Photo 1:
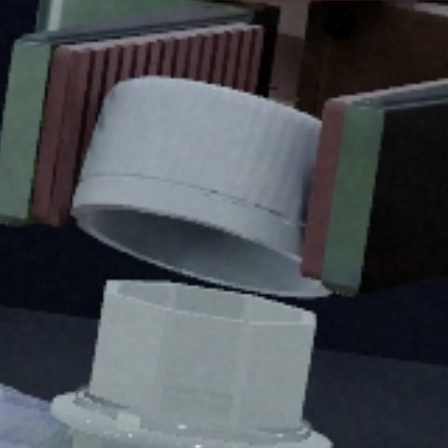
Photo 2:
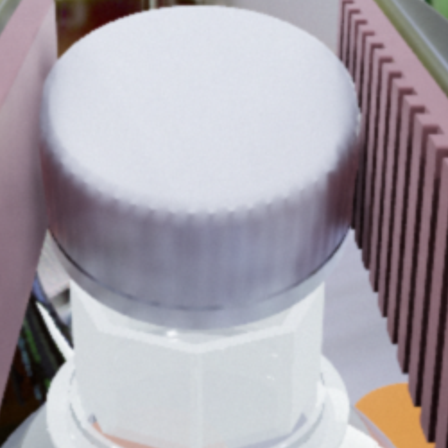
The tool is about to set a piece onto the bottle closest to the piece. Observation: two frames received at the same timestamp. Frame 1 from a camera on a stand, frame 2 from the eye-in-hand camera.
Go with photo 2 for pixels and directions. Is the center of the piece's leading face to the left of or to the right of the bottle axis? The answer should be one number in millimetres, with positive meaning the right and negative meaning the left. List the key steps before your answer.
Leading end at (198, 208), bottle at (197, 281)
Gap along the axis ≈ 6.0 mm
Pushed straight on, it lands at (198, 261)
Its miss has a component of 1.9 px to the right
Scale that way ≈ 9.92 px/mm
Offset = 1.9 / 9.92 = 0.2 mm
Final answer: 0.2
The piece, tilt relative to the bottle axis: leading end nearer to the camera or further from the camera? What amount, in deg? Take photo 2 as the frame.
Further, 20°
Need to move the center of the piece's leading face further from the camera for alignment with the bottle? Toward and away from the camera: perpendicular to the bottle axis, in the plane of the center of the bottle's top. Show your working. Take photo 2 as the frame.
Photo 2: leading end at (198, 208), bottle at (197, 281)
Photo 1: leading end at (202, 250), bottle at (210, 302)
Let g be the gap along the axis, d the offset away from photo 2's camera, and s the offset to the right in photo 2
s ≈ 0.2 mm
In photo 2 it looks 7.3 mm out along the axis: 0.87 g + 0.5 d = 7.3
In photo 1 it looks 5.5 mm out along the axis: 0.99 g - 0.12 d + 0.05 s = 5.5
Solving: g = 6.0 mm, d = 4.1 mm
Final answer: No
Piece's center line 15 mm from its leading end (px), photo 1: (239, 122)
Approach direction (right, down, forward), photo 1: [-0.15, 0.99, 0.07]
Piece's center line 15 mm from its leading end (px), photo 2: (199, 93)
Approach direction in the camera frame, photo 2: [0.00, 0.92, 0.38]
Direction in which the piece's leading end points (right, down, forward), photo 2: [0.00, 0.73, 0.68]
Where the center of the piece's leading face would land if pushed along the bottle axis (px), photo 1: (194, 304)
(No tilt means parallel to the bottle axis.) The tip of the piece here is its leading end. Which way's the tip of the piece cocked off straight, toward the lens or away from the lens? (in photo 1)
Toward
